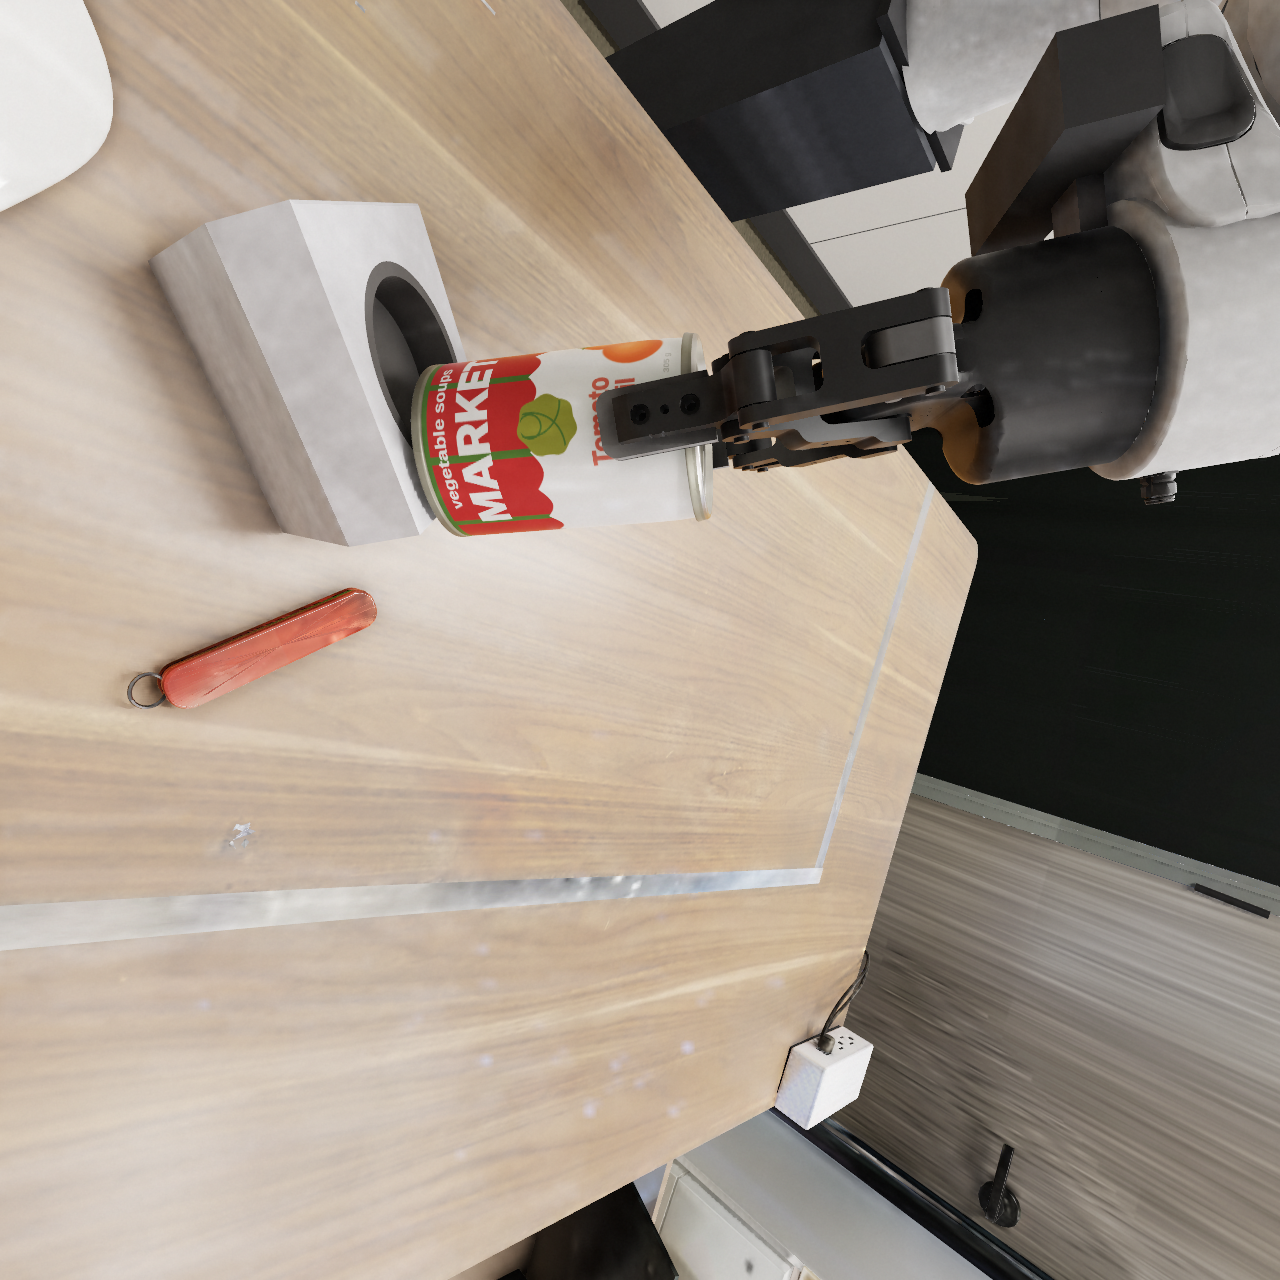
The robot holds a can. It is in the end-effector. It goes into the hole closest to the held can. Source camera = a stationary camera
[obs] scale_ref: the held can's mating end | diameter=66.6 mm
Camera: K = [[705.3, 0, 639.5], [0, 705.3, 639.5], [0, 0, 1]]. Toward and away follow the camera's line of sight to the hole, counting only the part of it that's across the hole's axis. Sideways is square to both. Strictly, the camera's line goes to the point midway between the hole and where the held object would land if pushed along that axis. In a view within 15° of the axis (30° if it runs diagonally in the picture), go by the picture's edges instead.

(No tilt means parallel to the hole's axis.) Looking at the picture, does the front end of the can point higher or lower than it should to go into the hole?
higher

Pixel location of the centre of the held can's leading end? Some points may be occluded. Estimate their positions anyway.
(451, 453)

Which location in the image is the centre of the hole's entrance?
(423, 371)

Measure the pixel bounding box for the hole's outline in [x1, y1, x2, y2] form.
[372, 276, 462, 460]

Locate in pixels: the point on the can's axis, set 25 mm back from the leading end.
(511, 447)

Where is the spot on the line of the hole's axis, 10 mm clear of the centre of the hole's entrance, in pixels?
(446, 366)

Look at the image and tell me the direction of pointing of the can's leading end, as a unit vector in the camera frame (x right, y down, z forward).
[-0.98, 0.04, 0.18]

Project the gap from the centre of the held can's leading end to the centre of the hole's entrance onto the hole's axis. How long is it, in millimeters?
4.9 mm

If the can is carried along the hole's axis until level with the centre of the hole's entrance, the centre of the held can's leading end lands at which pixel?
(440, 455)

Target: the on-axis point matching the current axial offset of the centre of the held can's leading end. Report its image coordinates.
(434, 369)
